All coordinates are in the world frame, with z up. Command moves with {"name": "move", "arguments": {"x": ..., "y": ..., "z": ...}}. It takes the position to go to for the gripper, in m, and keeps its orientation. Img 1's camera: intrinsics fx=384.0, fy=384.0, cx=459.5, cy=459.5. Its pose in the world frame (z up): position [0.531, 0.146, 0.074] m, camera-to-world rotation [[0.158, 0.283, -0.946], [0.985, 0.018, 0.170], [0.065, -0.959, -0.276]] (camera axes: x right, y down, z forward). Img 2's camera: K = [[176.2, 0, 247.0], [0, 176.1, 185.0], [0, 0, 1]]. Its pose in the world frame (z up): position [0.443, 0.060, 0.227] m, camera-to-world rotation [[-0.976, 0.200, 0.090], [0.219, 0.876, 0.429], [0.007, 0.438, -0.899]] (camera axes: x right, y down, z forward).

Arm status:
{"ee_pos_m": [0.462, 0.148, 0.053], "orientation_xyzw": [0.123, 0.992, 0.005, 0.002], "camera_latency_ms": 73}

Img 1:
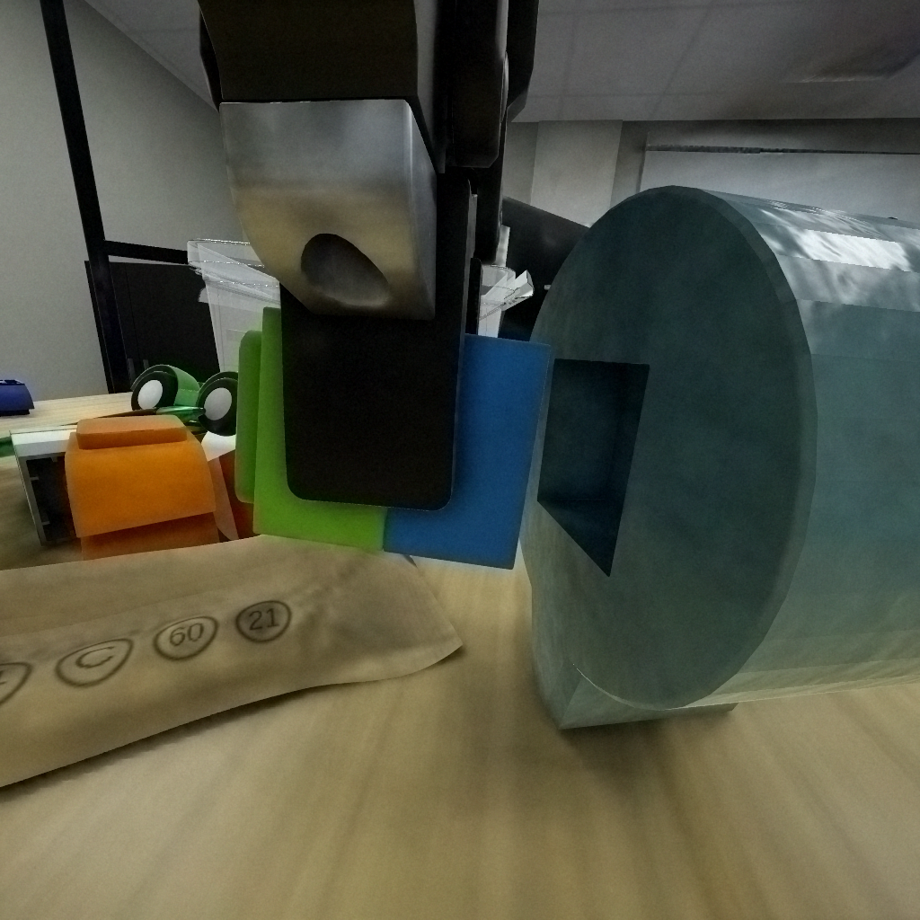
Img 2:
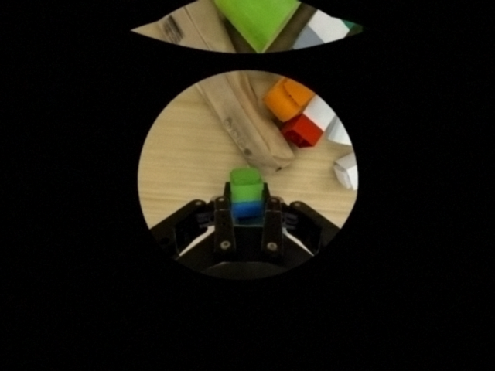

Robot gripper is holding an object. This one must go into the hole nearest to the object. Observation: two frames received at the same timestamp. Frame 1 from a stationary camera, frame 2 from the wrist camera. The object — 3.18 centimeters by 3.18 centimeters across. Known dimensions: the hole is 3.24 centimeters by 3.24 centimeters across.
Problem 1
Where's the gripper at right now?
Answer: [0.462, 0.148, 0.053]

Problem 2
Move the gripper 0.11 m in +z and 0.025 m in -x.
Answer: {"name": "move", "arguments": {"x": 0.437, "y": 0.148, "z": 0.163}}
